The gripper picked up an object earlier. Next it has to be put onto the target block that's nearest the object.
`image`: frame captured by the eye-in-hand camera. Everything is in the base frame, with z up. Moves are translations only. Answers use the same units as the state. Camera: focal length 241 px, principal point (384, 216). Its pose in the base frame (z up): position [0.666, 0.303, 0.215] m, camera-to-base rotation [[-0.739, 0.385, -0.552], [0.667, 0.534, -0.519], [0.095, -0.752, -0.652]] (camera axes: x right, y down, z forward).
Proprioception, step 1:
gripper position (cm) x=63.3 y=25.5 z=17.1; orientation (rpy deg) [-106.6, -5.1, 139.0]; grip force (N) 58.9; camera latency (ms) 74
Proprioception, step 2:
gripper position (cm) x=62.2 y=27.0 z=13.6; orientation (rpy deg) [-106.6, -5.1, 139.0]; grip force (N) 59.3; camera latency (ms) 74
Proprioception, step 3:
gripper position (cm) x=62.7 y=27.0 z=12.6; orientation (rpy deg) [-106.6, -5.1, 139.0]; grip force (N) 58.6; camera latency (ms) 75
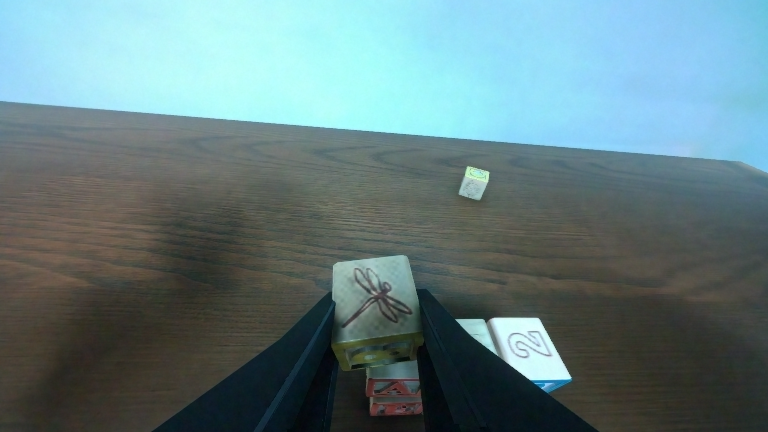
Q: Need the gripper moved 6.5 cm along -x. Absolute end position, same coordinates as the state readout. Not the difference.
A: x=56.2 y=27.0 z=12.6
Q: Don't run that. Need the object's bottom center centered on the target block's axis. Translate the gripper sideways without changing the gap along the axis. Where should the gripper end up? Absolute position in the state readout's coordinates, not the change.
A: x=61.7 y=27.8 z=12.6
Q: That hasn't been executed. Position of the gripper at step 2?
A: x=62.2 y=27.0 z=13.6
